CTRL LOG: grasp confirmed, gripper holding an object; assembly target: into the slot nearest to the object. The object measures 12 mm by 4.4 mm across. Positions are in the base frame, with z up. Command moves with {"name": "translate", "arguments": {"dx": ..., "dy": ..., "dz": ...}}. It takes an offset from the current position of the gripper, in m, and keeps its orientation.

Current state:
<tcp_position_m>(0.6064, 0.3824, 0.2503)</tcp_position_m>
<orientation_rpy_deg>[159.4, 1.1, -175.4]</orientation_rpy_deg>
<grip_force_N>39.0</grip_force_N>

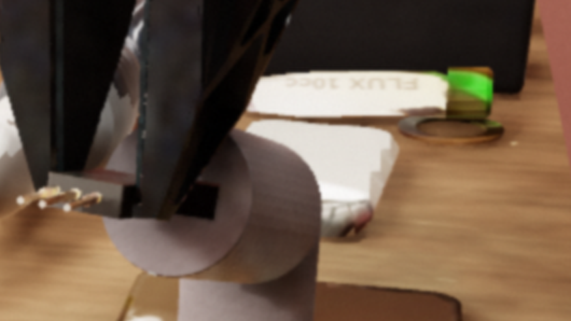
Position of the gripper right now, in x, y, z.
(0.6064, 0.3824, 0.2503)
